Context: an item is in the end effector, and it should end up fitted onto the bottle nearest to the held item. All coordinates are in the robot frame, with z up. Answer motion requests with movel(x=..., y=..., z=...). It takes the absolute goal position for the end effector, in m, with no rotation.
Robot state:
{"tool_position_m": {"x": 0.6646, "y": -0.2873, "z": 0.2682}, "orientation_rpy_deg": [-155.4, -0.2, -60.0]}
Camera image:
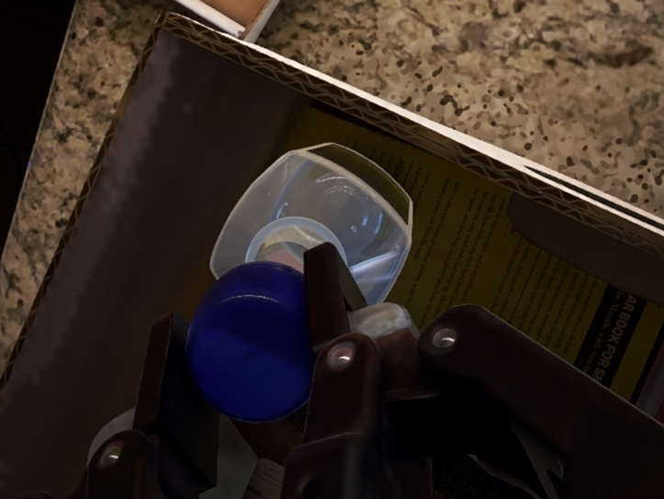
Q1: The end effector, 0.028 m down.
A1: movel(x=0.6646, y=-0.2873, z=0.2402)
